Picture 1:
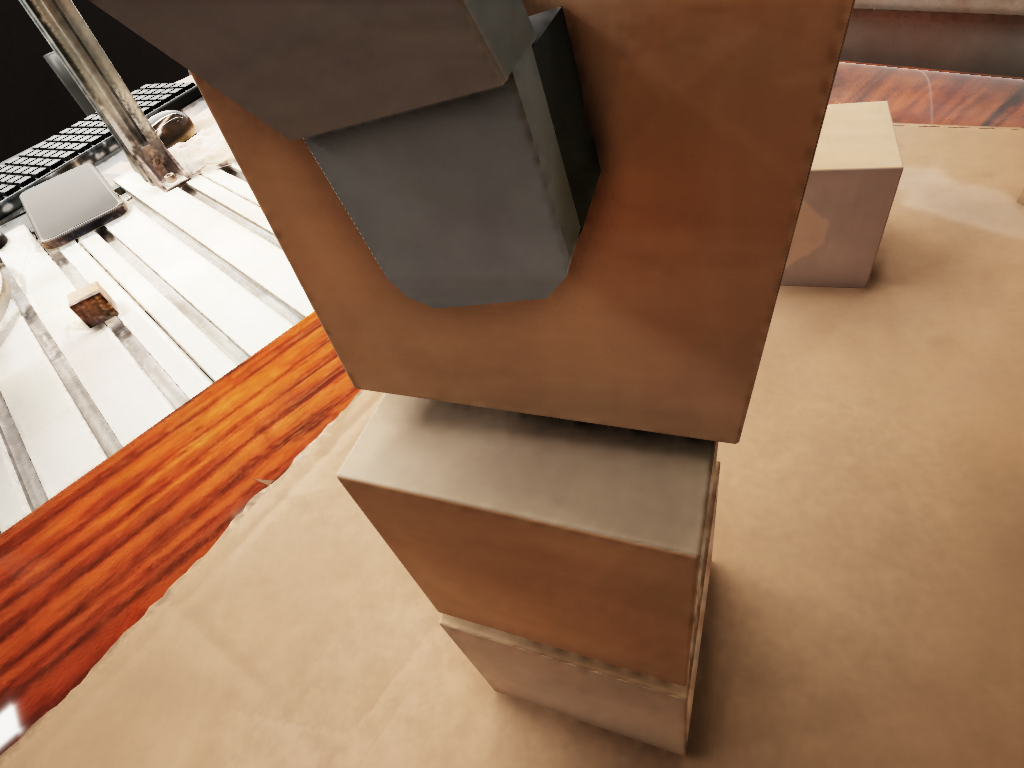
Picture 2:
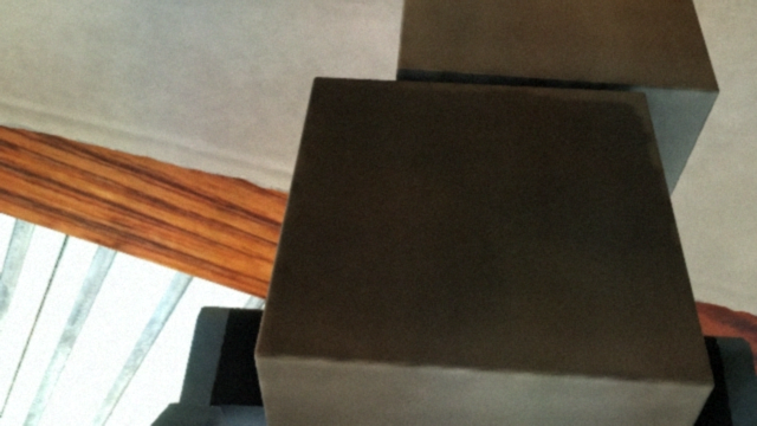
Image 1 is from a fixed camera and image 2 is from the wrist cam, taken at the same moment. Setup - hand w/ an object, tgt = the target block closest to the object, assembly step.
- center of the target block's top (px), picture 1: (548, 370)
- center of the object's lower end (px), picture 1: (568, 293)
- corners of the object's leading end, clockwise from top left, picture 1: (467, 202), (750, 212), (738, 446), (353, 390)
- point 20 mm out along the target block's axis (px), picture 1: (529, 281)
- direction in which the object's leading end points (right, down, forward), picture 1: [0.14, 0.66, 0.74]
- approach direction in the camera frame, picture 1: [0.20, 0.66, 0.72]
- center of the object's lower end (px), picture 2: (465, 205)
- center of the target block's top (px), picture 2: (528, 190)
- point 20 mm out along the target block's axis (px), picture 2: (533, 267)
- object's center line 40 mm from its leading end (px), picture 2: (463, 375)
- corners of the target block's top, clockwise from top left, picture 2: (393, 66), (722, 90), (633, 285), (380, 265)
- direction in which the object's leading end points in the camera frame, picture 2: [0.08, -0.71, 0.70]
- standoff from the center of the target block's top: 7 mm
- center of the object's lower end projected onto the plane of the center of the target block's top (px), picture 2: (465, 181)
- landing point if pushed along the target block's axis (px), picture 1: (573, 320)

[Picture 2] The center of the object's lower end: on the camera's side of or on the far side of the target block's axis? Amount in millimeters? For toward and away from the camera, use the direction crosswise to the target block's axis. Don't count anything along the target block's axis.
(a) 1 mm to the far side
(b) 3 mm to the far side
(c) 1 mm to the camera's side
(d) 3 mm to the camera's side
d

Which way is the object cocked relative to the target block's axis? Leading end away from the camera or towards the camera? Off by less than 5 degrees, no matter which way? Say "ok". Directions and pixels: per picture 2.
ok

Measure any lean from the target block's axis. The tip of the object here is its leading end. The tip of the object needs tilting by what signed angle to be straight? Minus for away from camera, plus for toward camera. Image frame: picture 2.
+4°

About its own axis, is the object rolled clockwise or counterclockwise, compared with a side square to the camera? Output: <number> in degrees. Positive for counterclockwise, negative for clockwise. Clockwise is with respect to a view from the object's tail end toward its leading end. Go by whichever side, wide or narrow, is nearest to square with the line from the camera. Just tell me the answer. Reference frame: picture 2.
-4

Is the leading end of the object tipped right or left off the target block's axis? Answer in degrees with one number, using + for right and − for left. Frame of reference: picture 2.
0

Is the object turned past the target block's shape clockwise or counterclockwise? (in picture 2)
counterclockwise
